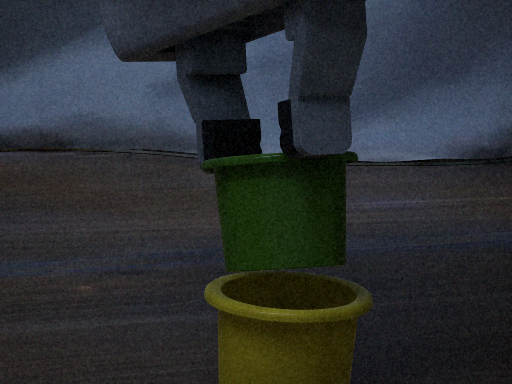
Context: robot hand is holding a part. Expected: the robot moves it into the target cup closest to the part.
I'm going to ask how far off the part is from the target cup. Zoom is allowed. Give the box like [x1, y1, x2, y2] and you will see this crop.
[140, 50, 440, 350]
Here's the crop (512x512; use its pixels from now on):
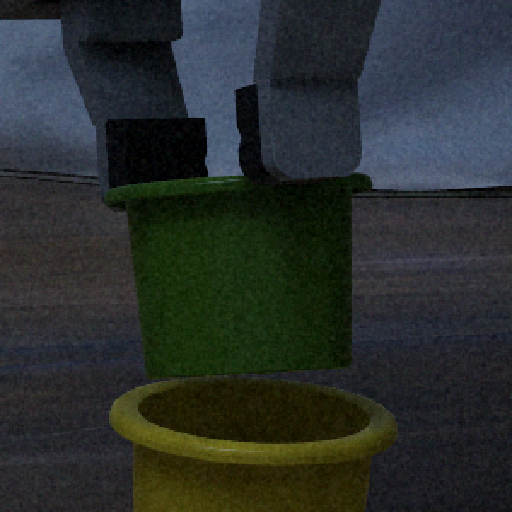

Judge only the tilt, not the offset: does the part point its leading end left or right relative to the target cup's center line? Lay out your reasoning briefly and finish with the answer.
Leading end at x=248, y=372
30 mm back along its center line: x=239, y=215
If it were straight, that would be at x=257, y=218
The difference has a component of 17.7 px left
At about 5.28 px/mm, that's 17.7 / 5.28 = 3.4 mm
Its top leans asin(3.4 / 30) = 7° that way, so its leading end points right
Final answer: Right

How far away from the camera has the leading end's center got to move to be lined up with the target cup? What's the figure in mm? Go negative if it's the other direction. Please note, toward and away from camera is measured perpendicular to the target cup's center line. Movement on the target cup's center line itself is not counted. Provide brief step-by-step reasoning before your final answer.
Leading end at x=248, y=372, target cup at x=254, y=410
Gap along the axis ≈ 7.7 mm
Pushed straight in, it lands at x=246, y=411
Its miss has a component of 1.7 px toward the camera
Scale that way ≈ 1.35 px/mm
Offset = 1.7 / 1.35 = 1.3 mm
Final answer: 1.3

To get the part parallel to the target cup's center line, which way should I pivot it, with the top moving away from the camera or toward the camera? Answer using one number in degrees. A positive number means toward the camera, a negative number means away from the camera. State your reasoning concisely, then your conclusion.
If it were straight, the part would be seen about 76° from end-on
It's seen about 89° from end-on
Its top leans 89 - 76 = 13° away from the camera, so its leading end points toward the camera
Final answer: 13

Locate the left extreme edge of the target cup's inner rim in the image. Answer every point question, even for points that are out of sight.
x=137, y=404

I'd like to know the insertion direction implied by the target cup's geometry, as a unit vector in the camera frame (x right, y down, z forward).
[-0.05, 0.98, 0.20]

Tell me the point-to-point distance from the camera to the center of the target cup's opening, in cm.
56.0 cm

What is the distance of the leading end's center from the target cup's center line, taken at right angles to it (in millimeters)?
1.9 mm
